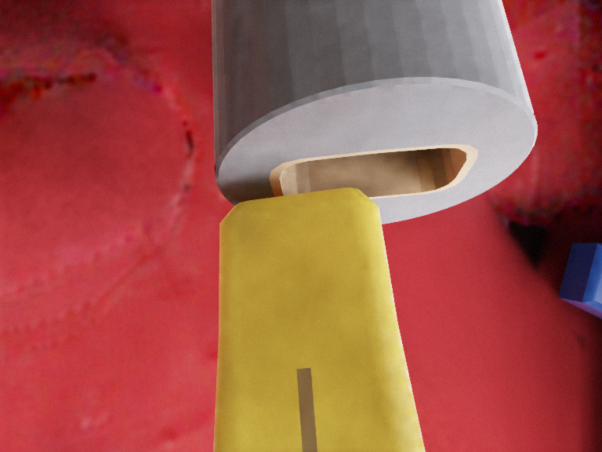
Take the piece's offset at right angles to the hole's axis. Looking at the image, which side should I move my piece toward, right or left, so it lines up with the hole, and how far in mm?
Right, 13 mm
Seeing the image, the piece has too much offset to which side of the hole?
The left
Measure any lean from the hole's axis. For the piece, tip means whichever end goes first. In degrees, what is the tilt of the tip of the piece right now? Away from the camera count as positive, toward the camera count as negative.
-2.6°
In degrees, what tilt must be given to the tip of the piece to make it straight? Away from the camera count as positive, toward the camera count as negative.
+2.6°
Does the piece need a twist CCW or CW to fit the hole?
It needs a 6.9° twist CW.
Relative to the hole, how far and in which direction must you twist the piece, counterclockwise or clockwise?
Twist it 6.9° clockwise.
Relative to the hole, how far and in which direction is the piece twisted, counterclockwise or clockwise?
It's twisted 6.9° counterclockwise.
